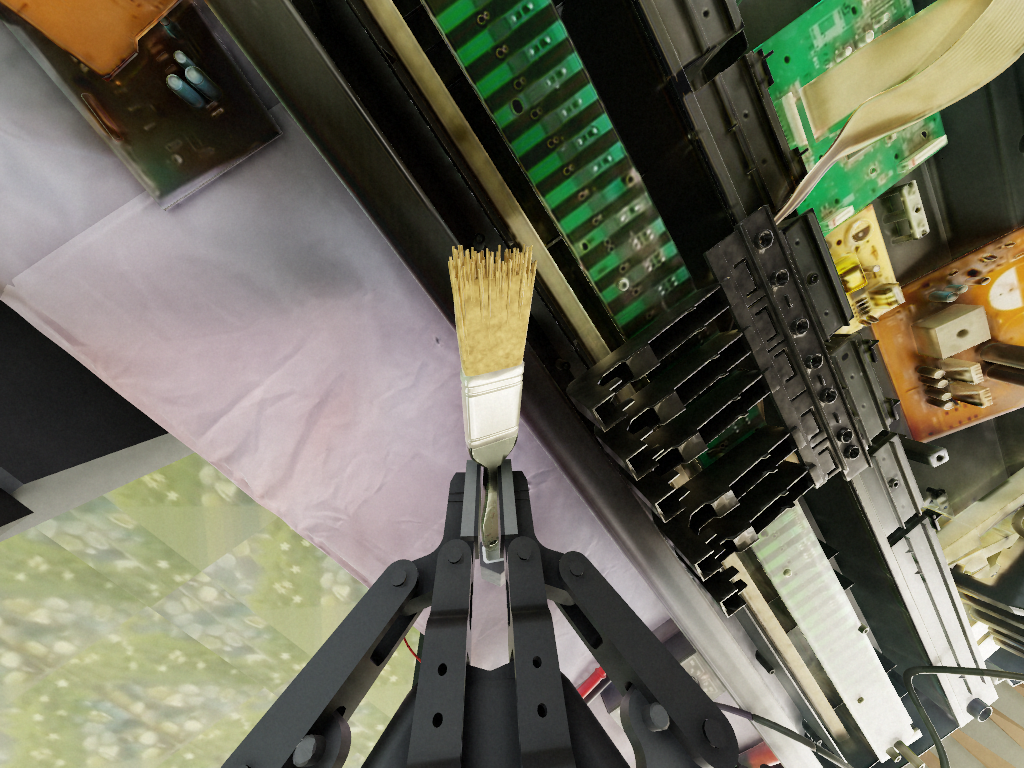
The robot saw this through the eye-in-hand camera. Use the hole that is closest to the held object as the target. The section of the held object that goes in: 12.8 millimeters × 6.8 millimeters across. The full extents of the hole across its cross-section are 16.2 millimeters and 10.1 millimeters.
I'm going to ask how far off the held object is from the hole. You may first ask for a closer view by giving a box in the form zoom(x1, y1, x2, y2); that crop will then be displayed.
zoom(460, 490, 560, 590)
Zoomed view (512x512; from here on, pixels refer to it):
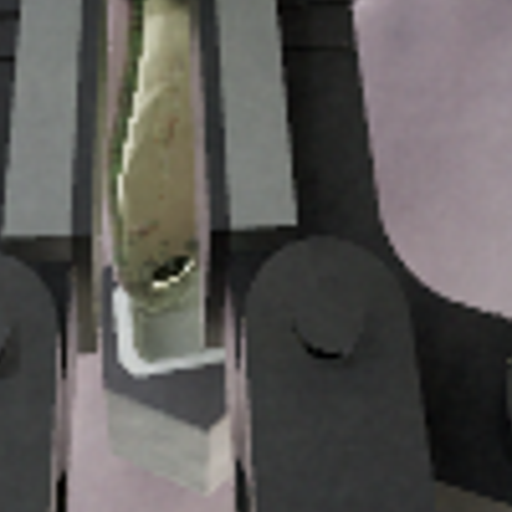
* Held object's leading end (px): (159, 284)
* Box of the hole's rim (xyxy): [127, 263, 260, 366]
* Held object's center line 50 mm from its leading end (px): (160, 76)
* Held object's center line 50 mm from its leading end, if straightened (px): (151, 83)
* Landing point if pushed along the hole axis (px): (160, 307)

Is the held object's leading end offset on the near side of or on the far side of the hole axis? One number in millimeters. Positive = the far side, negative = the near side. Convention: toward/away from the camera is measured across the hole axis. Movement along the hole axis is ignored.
0.9

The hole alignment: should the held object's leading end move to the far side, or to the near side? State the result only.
Near side

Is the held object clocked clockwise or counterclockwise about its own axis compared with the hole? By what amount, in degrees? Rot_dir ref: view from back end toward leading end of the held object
Counterclockwise, 15.5 degrees

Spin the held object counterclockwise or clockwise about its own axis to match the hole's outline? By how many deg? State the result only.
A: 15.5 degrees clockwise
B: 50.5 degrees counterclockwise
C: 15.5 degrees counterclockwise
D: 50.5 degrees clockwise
A

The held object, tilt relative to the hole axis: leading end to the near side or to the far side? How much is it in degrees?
Near side, 0.8 degrees

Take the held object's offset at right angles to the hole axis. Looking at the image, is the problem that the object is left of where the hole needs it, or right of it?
It's left of it.

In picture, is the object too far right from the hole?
No
